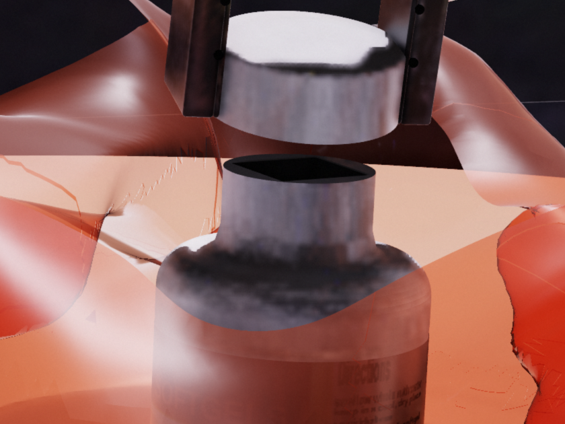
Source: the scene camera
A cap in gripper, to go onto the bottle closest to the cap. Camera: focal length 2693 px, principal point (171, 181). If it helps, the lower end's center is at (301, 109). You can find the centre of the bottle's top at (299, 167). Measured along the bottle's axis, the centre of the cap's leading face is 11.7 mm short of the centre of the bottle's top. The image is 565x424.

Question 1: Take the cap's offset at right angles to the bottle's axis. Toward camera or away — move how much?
1.6 mm toward the camera.

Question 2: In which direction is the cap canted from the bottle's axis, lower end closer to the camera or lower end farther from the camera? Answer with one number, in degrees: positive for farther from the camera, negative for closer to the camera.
10

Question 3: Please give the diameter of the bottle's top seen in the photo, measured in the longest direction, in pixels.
152 px

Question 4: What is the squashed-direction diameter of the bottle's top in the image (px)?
29 px

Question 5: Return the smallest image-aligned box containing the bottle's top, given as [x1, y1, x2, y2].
[223, 153, 375, 183]

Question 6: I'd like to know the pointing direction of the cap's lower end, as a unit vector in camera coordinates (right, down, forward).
[-0.08, 0.93, 0.37]

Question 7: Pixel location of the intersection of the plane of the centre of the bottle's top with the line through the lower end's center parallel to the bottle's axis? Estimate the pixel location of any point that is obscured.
(298, 166)
